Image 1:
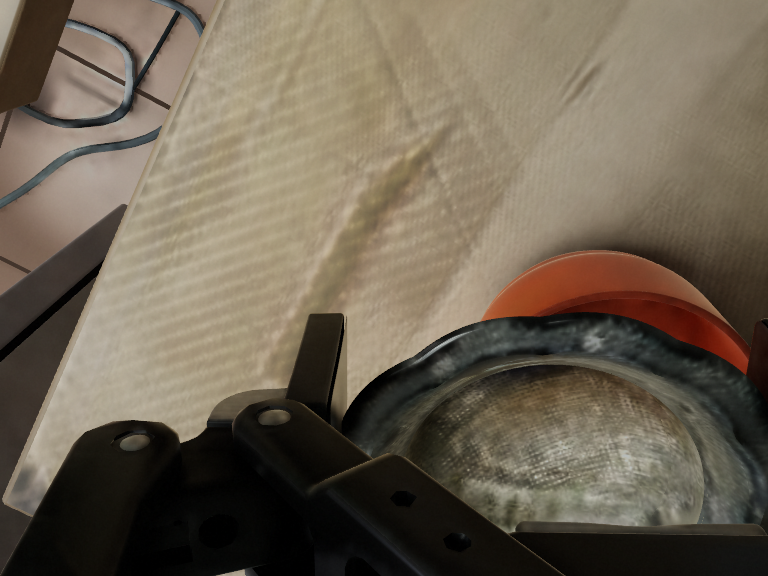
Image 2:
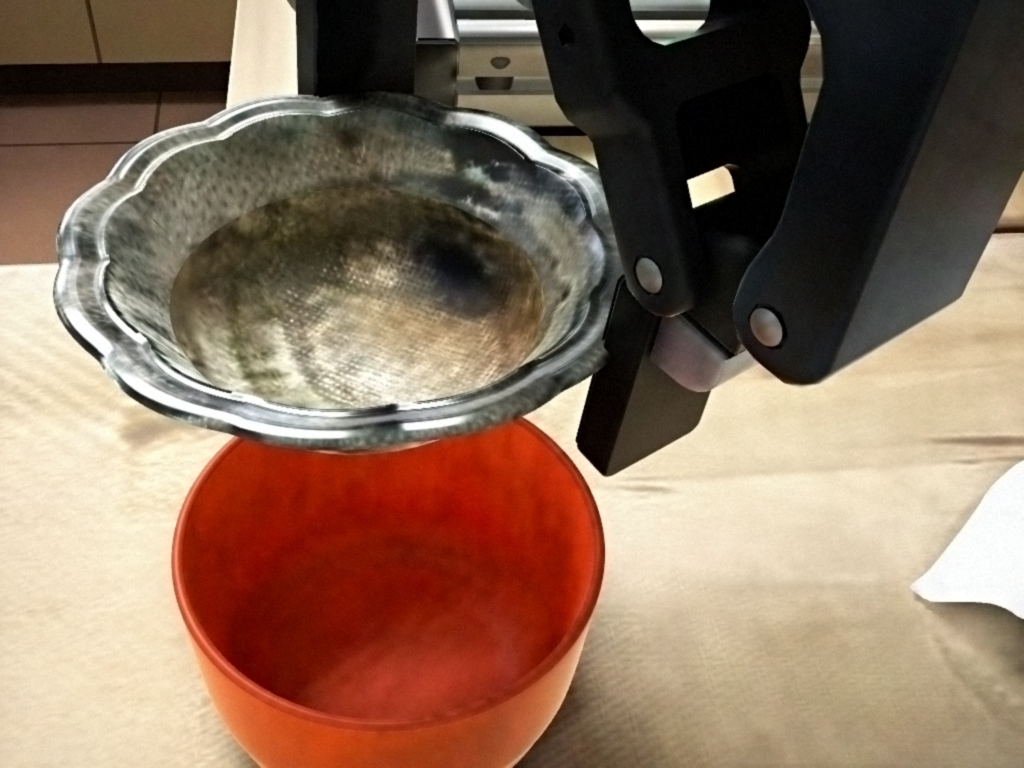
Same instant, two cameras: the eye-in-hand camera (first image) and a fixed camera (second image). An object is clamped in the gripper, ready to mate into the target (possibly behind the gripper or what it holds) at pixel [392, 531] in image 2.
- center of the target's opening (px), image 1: (613, 431)
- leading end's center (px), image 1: (541, 452)
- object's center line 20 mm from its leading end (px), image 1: (549, 509)
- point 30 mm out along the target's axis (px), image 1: (639, 510)
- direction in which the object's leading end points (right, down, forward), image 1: [0.10, -0.38, 0.92]
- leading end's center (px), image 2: (360, 369)
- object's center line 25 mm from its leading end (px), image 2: (356, 254)
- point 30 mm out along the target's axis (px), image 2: (392, 412)
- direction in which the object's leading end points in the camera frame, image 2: [-0.07, 0.72, 0.69]
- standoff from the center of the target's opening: 20 mm
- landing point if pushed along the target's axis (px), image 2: (363, 444)
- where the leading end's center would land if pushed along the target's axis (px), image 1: (532, 406)
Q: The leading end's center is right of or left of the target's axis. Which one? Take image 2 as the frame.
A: left
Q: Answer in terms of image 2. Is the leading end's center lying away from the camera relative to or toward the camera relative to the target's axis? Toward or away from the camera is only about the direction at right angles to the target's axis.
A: away
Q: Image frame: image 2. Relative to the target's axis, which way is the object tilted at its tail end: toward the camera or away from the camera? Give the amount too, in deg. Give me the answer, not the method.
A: away, 1°
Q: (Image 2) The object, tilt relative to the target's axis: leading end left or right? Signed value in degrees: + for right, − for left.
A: 0
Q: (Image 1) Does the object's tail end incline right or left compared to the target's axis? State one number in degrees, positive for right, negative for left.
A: -1
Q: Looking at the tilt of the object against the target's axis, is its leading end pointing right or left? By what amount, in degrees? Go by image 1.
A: right, 1°
